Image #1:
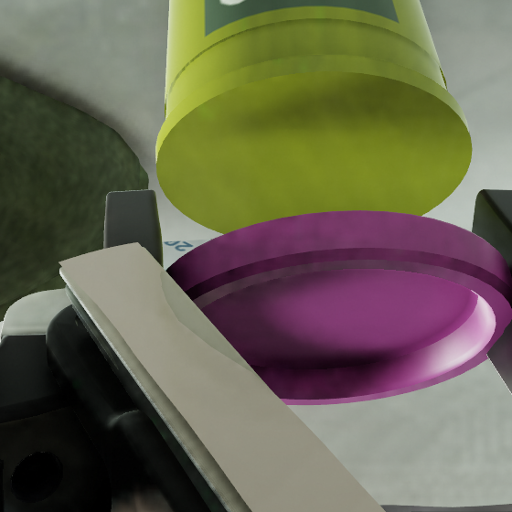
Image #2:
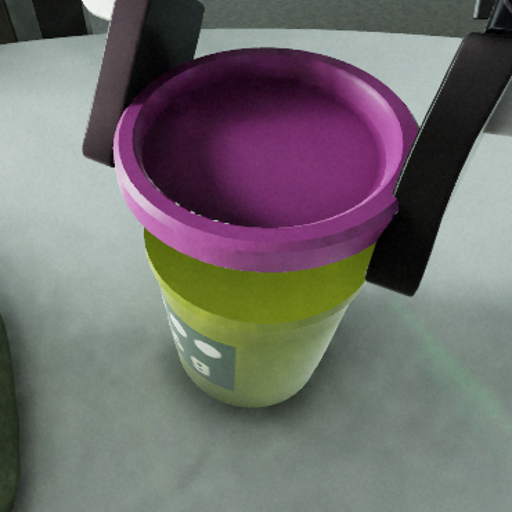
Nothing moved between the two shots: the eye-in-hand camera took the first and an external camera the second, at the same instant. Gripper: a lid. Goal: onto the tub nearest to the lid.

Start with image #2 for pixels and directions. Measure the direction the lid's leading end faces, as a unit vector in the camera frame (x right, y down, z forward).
[0.12, 0.70, 0.71]

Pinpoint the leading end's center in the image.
(258, 154)

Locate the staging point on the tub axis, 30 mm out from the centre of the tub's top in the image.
(260, 102)

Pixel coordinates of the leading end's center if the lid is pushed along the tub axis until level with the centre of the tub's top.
(255, 230)

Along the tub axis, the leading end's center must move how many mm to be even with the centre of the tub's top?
20.4 mm

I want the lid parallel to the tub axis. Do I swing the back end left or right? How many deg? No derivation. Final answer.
Left, 1.0°

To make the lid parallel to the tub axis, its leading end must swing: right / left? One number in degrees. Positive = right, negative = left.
1.0

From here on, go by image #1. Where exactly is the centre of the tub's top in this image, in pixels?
(312, 168)

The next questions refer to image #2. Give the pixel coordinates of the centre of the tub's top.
(256, 222)

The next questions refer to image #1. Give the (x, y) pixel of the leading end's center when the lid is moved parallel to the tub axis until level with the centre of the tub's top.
(316, 175)

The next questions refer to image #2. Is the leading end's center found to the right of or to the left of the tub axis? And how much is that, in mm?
Left, 0.1 mm

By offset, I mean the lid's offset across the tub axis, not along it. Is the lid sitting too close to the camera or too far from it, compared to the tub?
Too close

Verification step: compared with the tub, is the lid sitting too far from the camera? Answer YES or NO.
NO

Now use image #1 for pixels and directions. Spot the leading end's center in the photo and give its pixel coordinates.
(327, 298)

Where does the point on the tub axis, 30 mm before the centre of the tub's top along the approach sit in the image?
(329, 356)

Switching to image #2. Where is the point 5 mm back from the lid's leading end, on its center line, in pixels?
(259, 132)

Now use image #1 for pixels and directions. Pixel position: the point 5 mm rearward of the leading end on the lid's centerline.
(331, 332)

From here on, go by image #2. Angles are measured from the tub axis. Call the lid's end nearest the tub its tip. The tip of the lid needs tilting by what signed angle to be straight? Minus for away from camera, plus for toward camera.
+1.6°

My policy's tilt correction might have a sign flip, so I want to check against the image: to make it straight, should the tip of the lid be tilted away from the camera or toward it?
The tip should be tilted toward the camera.

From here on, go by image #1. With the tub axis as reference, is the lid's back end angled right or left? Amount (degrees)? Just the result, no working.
Right, 1.3°

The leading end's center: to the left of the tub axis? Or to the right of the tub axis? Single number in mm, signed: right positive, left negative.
0.5

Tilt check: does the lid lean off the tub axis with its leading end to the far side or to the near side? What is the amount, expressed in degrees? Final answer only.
Near side, 1.3°
